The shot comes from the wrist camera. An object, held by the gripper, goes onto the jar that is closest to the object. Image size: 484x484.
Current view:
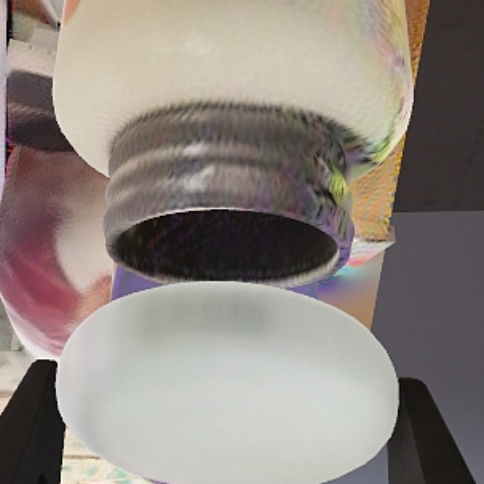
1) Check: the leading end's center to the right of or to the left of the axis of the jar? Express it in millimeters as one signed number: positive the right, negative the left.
0.2
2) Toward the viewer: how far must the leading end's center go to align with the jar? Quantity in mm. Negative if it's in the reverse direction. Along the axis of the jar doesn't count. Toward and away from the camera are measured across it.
-23.4
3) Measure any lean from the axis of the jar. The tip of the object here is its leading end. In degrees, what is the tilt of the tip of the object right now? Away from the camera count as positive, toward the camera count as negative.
+12°
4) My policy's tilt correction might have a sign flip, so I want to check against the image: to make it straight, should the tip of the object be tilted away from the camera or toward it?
The tip should be tilted toward the camera.
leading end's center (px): (226, 349)
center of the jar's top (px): (226, 254)
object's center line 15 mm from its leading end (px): (222, 445)
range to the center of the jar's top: 16.3 cm
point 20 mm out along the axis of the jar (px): (224, 357)
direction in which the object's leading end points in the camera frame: [0.08, -0.76, 0.64]
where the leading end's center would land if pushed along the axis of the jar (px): (228, 205)
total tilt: 12 degrees
